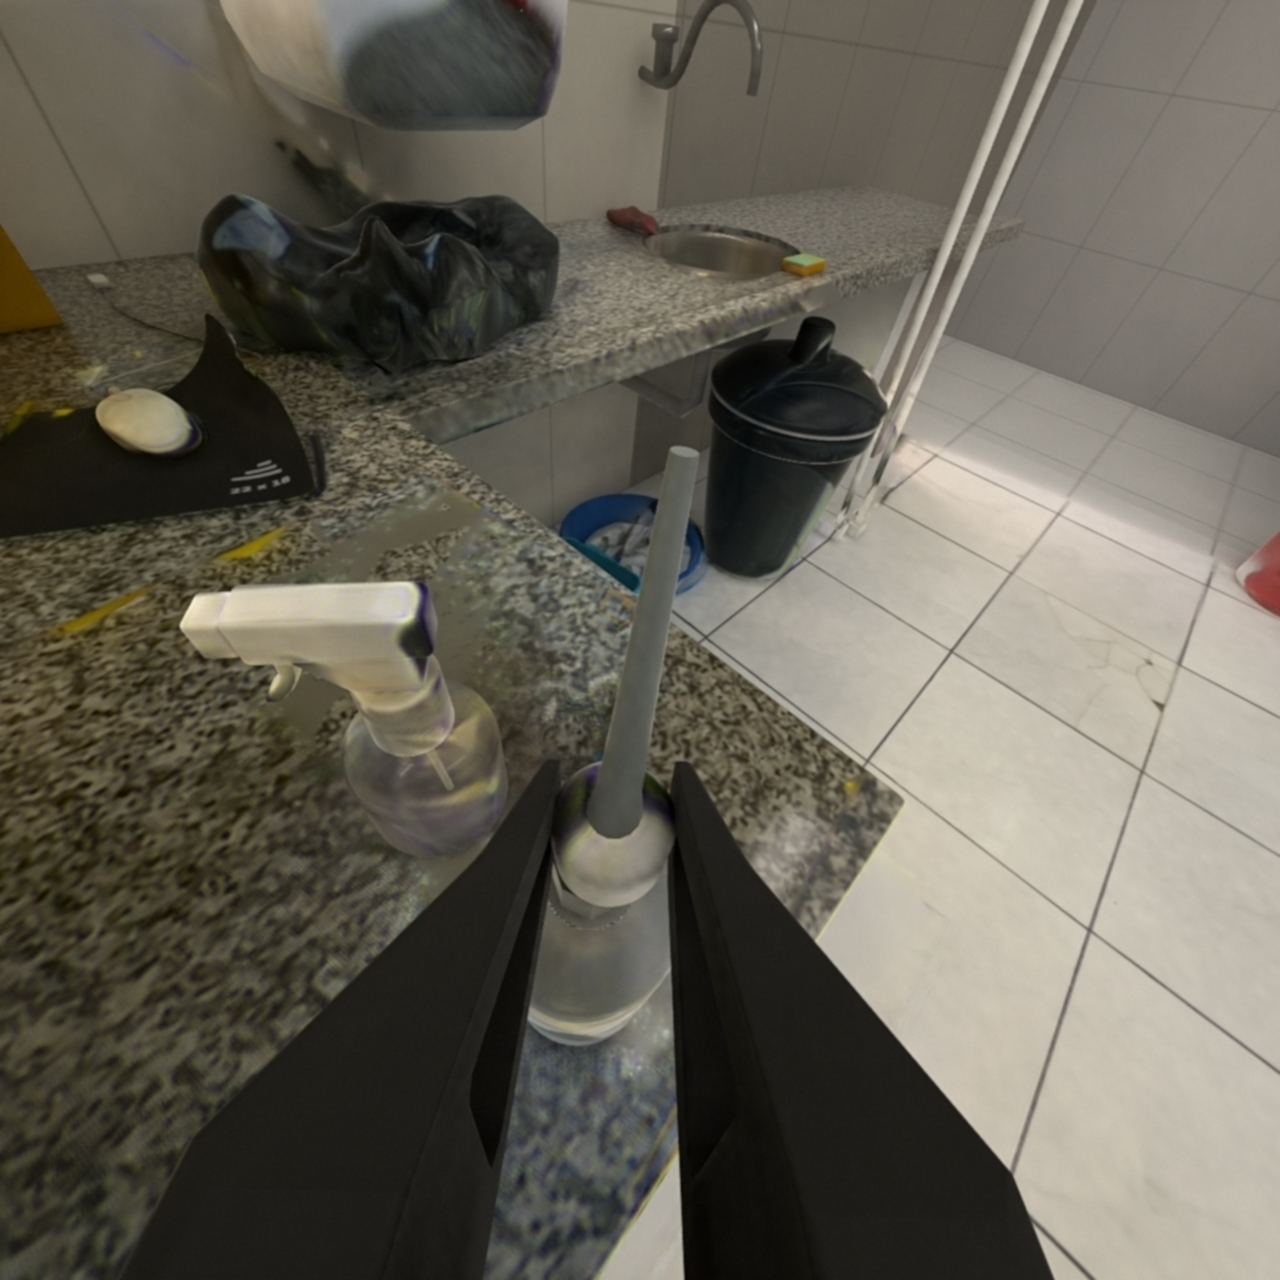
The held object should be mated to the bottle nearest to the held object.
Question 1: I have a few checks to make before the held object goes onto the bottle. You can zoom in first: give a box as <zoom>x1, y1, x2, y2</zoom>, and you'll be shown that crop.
<zoom>440, 680, 820, 1060</zoom>
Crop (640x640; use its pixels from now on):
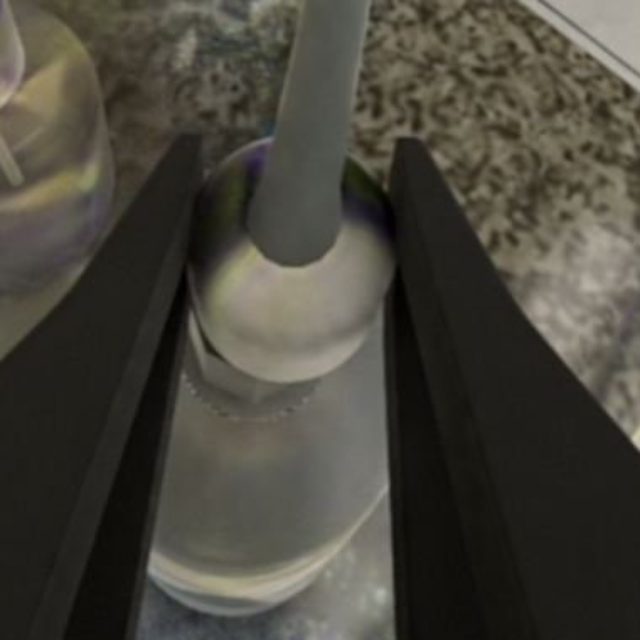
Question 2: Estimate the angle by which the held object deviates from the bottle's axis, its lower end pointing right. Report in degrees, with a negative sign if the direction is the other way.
1
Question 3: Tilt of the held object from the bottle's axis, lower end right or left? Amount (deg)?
1° right
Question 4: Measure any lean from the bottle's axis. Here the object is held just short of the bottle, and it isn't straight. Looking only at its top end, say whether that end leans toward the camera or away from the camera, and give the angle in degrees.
Toward the camera, 4°
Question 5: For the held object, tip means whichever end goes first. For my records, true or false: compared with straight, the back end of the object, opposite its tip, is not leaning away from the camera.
True
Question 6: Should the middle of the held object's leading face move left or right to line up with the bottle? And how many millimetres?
3.5 mm left
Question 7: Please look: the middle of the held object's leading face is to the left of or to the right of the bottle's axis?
right
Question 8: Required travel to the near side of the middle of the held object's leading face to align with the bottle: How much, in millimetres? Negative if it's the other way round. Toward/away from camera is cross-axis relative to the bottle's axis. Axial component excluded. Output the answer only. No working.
-0.1
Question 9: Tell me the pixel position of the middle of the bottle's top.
(259, 298)
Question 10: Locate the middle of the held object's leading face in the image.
(287, 278)
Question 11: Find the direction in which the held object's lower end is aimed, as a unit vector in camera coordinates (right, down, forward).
[-0.08, 0.59, 0.80]
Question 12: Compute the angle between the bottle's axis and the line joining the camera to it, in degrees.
18
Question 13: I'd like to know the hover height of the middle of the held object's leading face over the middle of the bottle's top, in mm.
9.7
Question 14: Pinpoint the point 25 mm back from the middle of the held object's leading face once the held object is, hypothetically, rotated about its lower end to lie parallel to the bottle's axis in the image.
(301, 200)
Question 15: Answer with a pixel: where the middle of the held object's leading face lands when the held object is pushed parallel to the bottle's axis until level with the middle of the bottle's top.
(283, 303)
